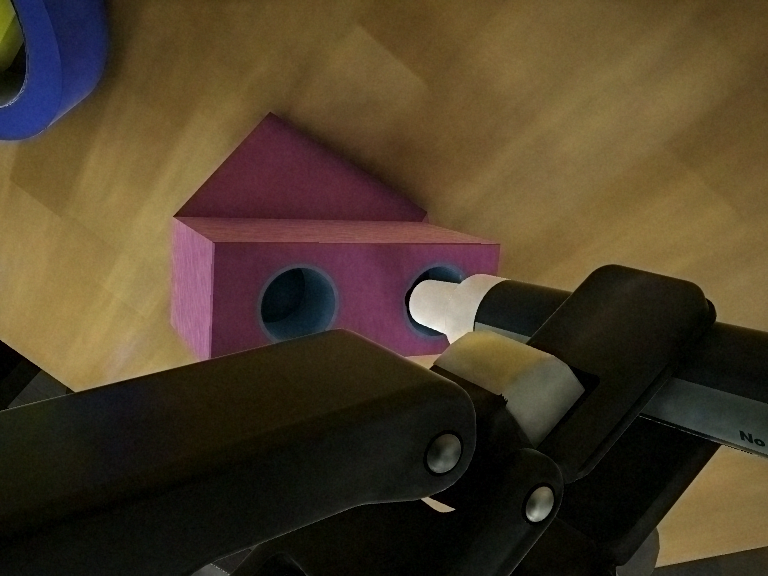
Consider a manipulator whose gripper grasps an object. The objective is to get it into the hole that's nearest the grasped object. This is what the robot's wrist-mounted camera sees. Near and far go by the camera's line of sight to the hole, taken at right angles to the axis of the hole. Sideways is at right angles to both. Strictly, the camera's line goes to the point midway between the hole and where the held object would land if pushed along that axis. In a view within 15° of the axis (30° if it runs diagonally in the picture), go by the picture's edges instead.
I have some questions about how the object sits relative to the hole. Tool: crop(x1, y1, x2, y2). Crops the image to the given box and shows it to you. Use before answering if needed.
crop(260, 170, 560, 470)
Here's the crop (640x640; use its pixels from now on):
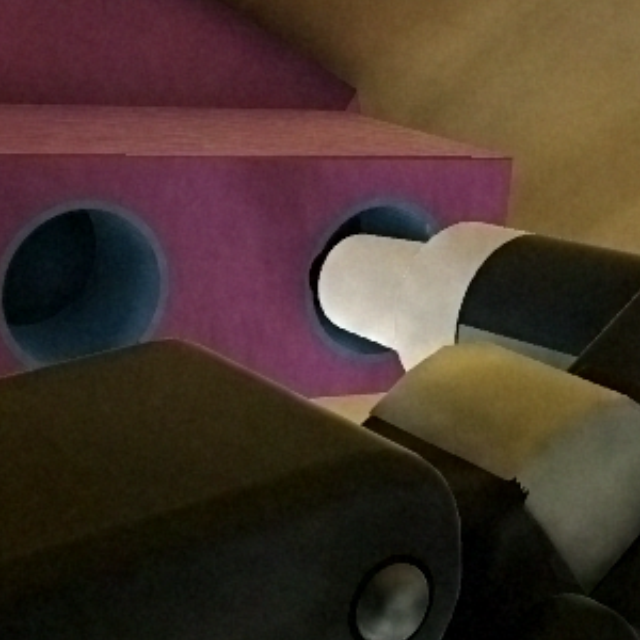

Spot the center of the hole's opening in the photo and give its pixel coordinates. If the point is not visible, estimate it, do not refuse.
(379, 280)

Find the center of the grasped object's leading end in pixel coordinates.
(320, 272)

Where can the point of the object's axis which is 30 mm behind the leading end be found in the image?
(515, 324)

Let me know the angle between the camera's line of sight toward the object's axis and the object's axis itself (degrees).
40°

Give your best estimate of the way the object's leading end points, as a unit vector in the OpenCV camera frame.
[-0.60, -0.16, 0.79]

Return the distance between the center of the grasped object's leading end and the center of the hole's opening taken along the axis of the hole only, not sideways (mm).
6.5 mm

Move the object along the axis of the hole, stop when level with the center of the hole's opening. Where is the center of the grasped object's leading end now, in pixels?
(293, 259)

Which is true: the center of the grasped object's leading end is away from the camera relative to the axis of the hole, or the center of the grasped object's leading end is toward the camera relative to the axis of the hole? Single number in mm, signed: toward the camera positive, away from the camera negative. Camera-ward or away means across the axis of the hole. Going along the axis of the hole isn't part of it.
12.0

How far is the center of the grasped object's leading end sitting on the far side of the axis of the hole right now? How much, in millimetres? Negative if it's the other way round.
-12.0

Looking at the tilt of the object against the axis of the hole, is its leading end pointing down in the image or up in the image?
down

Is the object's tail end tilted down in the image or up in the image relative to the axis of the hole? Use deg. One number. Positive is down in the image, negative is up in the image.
-6

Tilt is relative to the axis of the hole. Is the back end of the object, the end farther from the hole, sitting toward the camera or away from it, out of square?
Away from it

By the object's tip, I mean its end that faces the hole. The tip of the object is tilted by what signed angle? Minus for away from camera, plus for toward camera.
+8°
